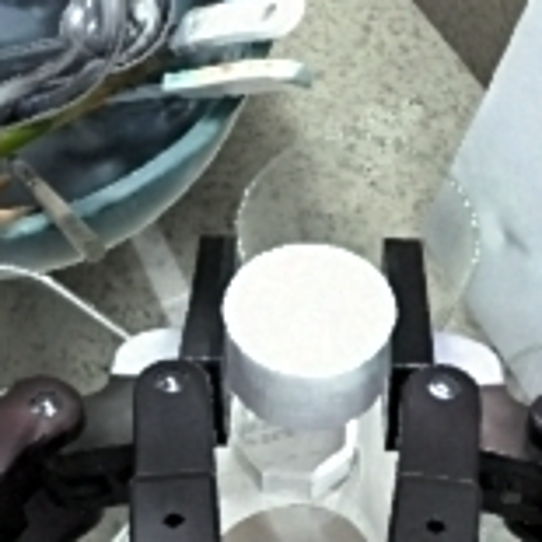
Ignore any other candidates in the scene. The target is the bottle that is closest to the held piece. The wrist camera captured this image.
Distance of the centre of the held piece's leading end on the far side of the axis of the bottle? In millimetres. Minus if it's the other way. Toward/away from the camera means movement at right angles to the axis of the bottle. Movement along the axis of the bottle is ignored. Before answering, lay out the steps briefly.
Leading end at (307, 362), bottle at (295, 421)
Gap along the axis ≈ 10.9 mm
Pushed straight on, it lands at (306, 385)
Its miss has a component of 36.0 px further from the camera
Scale that way ≈ 4.73 px/mm
Offset = 36.0 / 4.73 = 7.6 mm
Answer: +7.6
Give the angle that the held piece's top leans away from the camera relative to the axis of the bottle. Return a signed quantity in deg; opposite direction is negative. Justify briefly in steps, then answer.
If it were straight, the held piece would be seen about 25° from end-on
It's seen about 35° from end-on
Its top leans 35 - 25 = 10° further from the camera, so its leading end points nearer to the camera
Answer: +10
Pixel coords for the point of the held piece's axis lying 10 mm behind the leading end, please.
(308, 330)
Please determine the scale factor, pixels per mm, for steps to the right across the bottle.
5.2
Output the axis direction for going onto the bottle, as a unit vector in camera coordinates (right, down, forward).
[-0.04, 0.60, 0.80]
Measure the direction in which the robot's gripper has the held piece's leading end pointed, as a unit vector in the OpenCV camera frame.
[-0.03, 0.74, 0.67]
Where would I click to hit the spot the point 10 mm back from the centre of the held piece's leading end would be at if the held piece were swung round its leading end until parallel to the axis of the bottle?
(309, 338)
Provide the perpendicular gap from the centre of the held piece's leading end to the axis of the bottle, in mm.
7.8 mm
